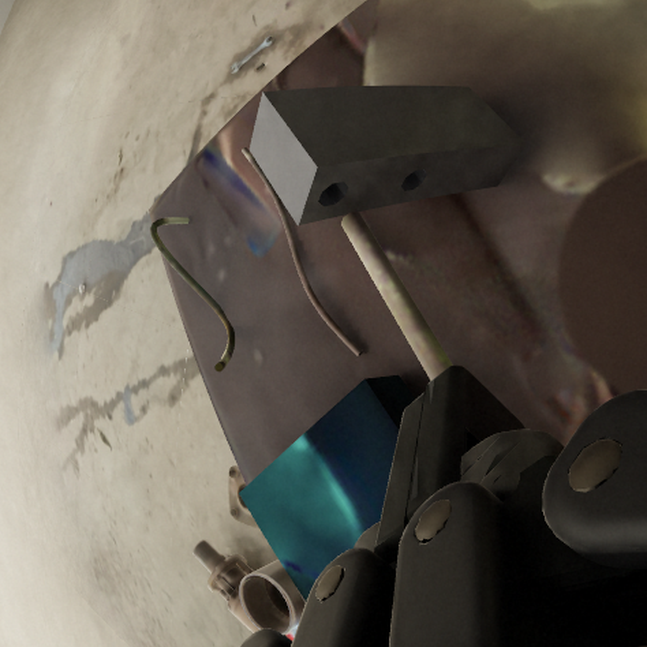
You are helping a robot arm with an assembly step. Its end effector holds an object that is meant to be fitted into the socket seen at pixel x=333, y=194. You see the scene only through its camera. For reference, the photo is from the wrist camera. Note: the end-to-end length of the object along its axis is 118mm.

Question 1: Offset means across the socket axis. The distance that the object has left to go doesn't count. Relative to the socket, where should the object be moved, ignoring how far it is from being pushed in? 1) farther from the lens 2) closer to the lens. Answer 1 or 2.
2
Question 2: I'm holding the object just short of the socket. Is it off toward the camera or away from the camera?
It's off away from the camera.
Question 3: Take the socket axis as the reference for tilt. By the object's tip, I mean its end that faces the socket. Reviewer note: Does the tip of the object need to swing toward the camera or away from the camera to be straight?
The tip needs to swing 10° toward the camera.
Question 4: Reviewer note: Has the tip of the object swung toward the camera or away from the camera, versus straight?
The tip has swung 10° away from the camera.
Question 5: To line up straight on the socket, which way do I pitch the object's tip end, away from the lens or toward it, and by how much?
Toward the lens, 10°
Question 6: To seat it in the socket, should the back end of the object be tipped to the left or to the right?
right
